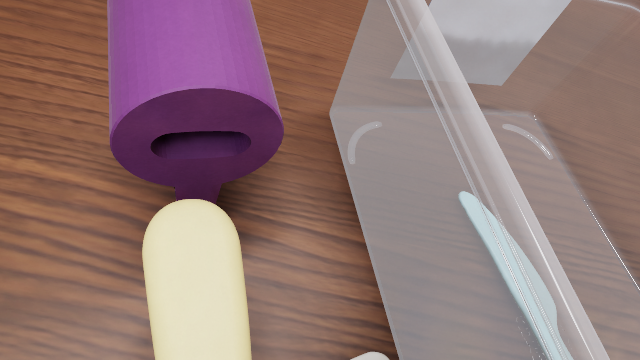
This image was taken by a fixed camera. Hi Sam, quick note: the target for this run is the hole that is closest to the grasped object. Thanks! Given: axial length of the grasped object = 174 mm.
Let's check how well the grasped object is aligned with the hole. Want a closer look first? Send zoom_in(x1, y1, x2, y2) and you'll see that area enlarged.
zoom_in(40, 40, 360, 360)
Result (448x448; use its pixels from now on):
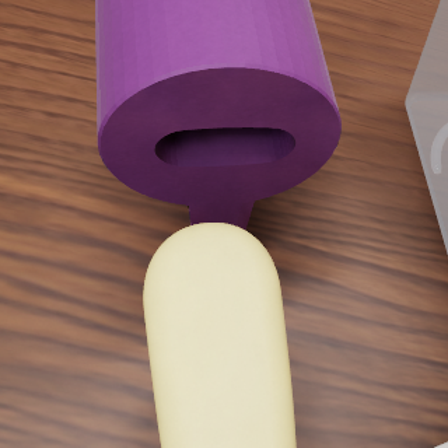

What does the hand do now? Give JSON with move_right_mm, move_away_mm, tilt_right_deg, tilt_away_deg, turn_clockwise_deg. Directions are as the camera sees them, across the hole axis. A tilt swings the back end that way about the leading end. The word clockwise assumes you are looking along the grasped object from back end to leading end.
{"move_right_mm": 5.8, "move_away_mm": -0.2, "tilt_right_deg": 0, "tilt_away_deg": -1, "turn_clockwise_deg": 0}
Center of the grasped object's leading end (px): (206,225)
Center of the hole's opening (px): (228,147)
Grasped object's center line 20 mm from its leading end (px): (219,331)
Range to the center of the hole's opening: 11.8 cm
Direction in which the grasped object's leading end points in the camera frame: [-0.25, -0.86, 0.44]
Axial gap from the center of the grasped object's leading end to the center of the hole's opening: 17 mm
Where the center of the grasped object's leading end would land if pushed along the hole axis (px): (197,151)
